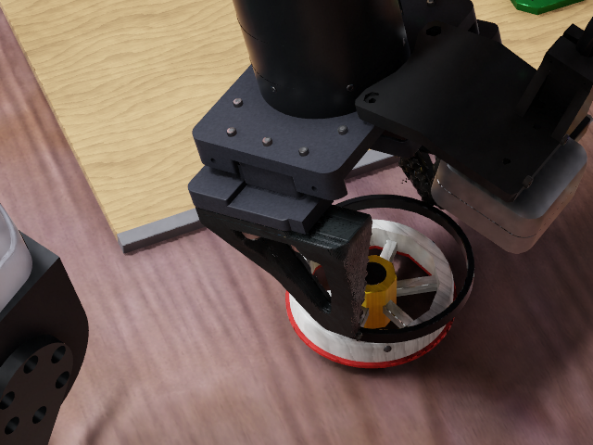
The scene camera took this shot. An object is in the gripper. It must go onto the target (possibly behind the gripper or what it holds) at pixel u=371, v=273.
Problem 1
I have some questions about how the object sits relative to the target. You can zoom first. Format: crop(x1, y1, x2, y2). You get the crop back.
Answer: crop(260, 140, 510, 390)
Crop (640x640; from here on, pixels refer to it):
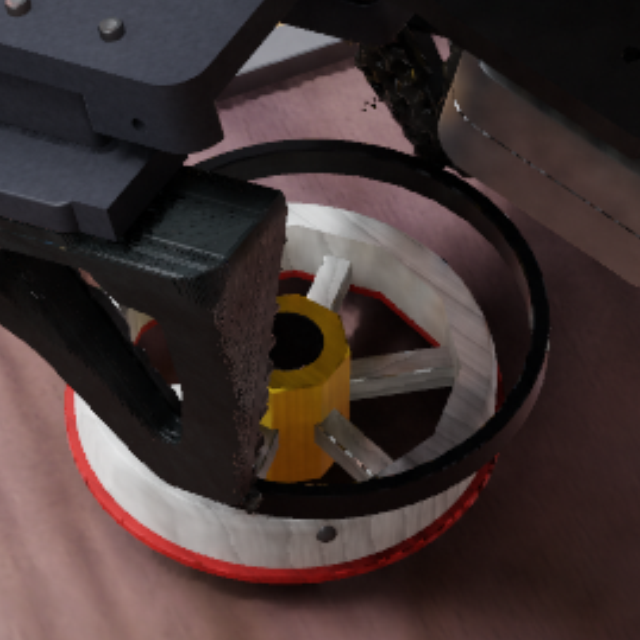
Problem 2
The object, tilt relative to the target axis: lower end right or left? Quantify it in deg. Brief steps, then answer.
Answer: Lower end at [315, 336]
10 mm back along its center line: [316, 295]
If it were straight, that would be at [316, 295]
The difference has a component of 0.2 px left
At about 6.51 px/mm, that's 0.2 / 6.51 = 0.0 mm
Its back end leans asin(0.0 / 10) = 0° that way
=> 0°
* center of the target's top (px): [285, 341]
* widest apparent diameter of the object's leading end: 463 px
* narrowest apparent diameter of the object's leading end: 356 px
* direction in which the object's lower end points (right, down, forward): [0.02, 0.65, 0.76]
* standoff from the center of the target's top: 1.6 mm
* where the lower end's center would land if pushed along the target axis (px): [315, 343]
